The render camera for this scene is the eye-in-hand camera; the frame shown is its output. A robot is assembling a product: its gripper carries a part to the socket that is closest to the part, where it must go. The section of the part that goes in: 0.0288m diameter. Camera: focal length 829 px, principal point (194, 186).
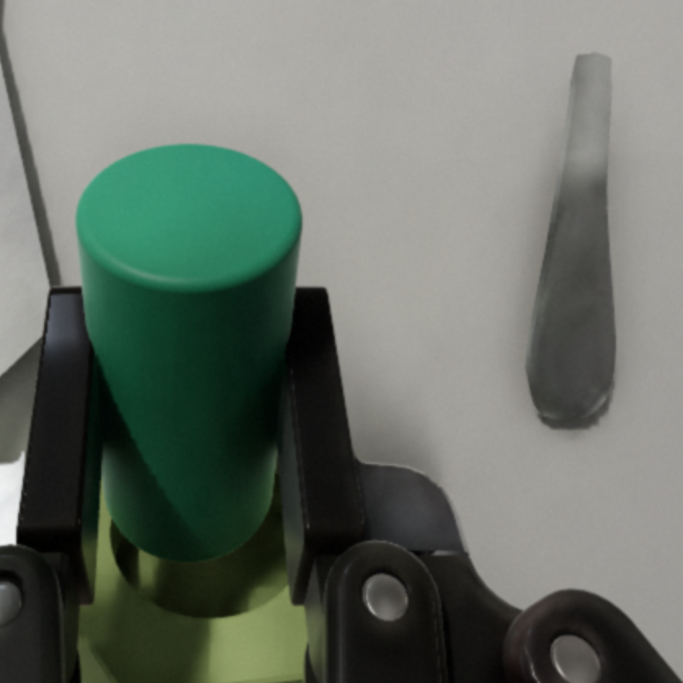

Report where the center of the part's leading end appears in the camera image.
(188, 484)

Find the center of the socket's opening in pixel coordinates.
(208, 525)

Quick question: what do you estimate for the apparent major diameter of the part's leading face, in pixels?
168

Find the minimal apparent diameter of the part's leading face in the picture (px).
151

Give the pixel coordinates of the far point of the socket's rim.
(206, 450)

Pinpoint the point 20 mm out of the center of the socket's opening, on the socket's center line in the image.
(208, 439)

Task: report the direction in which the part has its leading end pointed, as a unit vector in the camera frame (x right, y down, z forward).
[-0.01, 0.79, 0.61]

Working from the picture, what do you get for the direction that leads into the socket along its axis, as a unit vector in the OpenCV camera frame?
[0.01, 0.87, 0.49]

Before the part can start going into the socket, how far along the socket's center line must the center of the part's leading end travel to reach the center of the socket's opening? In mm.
4.8 mm

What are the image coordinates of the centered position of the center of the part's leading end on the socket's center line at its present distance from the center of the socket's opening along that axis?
(208, 506)

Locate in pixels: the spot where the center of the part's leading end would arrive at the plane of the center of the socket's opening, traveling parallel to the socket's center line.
(188, 503)

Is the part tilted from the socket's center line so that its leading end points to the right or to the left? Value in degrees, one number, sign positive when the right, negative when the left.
-1

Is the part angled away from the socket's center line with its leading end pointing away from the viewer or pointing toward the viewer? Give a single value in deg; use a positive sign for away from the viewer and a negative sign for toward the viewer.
8

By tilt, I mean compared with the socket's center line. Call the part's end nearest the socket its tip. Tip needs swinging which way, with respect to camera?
Toward the camera.

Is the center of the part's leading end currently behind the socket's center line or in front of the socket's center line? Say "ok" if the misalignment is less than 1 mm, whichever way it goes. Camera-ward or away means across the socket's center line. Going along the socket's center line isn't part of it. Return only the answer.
Behind

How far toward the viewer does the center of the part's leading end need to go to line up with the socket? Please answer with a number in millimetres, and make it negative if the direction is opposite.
4.6
